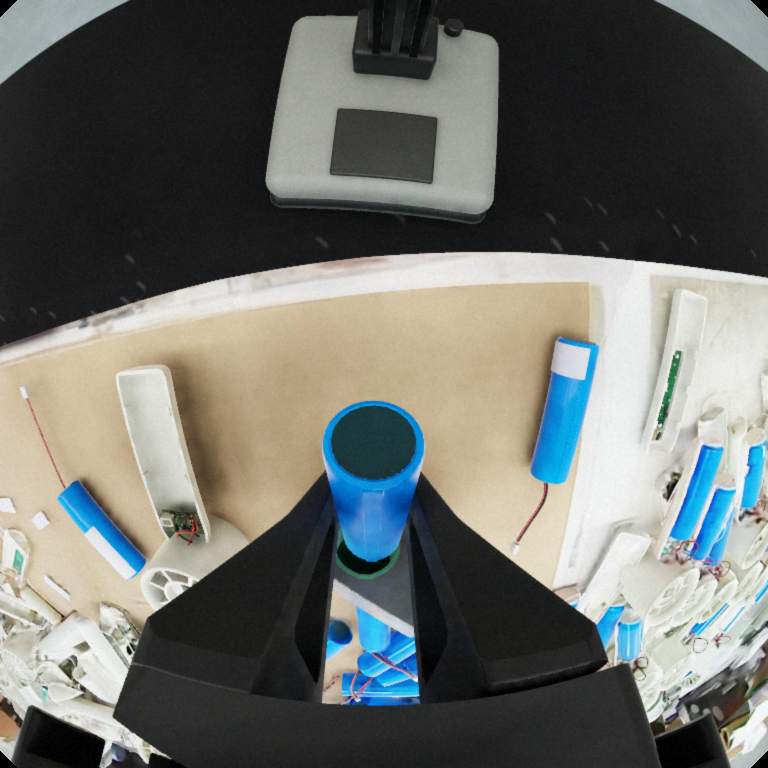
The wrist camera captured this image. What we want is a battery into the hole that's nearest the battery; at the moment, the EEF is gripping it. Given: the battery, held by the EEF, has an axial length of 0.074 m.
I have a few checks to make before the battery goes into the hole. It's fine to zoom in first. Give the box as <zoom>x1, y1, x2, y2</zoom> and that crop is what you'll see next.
<zoom>260, 410, 440, 590</zoom>
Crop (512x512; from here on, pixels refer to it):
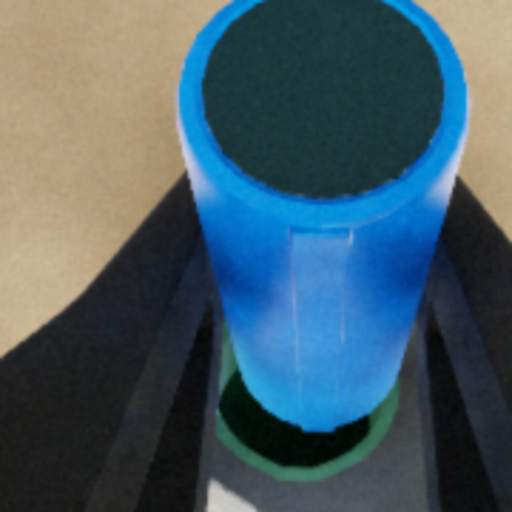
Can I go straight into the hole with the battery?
No. Swing the battery's back end 3 deg right and 2 deg away from the camera, pivoting on its leading end. Shift the battery 1.7 mm left and 4.4 mm towards the camera. Then slide it straight in.
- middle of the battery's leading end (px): (319, 355)
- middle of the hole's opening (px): (299, 384)
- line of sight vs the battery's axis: 15 deg
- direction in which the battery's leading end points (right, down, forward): [-0.03, 0.62, 0.78]
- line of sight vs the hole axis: 15 deg
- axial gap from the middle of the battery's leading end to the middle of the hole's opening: 1.4 mm
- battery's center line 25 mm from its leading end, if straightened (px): (333, 293)
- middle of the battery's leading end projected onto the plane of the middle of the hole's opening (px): (318, 357)
